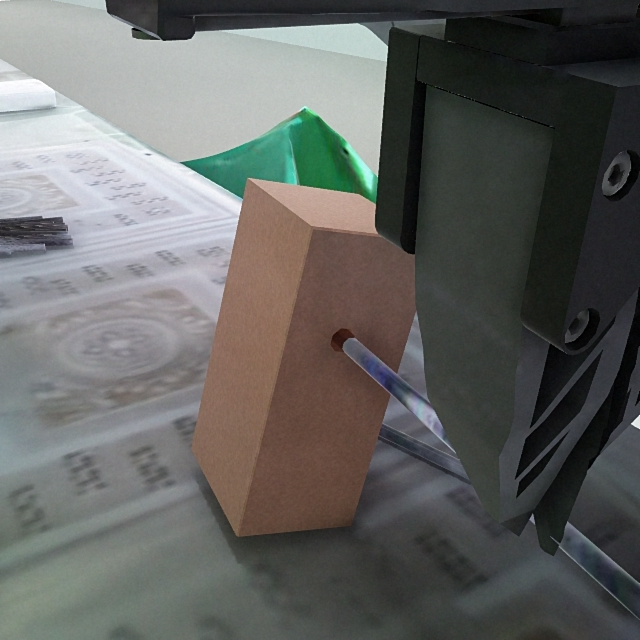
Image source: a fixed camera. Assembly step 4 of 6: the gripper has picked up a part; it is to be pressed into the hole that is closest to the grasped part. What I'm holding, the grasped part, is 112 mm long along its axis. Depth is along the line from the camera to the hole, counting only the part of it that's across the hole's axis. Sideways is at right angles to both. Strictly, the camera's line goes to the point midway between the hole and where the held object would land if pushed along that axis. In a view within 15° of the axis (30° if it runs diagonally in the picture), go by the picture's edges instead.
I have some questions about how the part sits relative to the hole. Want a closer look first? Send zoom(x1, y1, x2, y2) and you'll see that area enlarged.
zoom(310, 310, 440, 440)
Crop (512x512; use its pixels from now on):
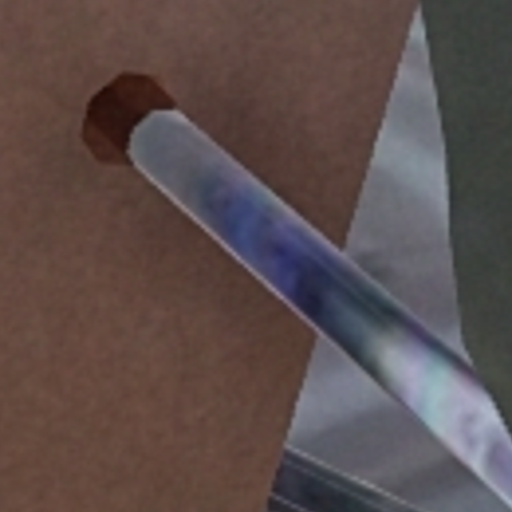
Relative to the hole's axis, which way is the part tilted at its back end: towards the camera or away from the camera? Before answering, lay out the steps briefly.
If it were straight, the part would be seen about 39° from end-on
It's seen about 44° from end-on
Its back end leans 44 - 39 = 5° away from the camera, so its leading end points towards the camera
Final answer: Away
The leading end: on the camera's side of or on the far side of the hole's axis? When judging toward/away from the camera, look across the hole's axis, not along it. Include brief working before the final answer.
Leading end at (157, 139), hole at (128, 118)
Gap along the axis ≈ 1.6 mm
Pushed straight in, it lands at (146, 129)
Its miss has a component of 20.0 px away from the camera
Scale that way ≈ 11.59 px/mm
Offset = 20.0 / 11.59 = 1.7 mm
Final answer: Far side
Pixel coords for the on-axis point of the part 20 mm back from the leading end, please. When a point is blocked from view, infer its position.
(325, 288)
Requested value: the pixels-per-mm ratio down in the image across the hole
14.8
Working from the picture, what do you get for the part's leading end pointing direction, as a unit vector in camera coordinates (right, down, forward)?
[-0.50, -0.44, 0.75]
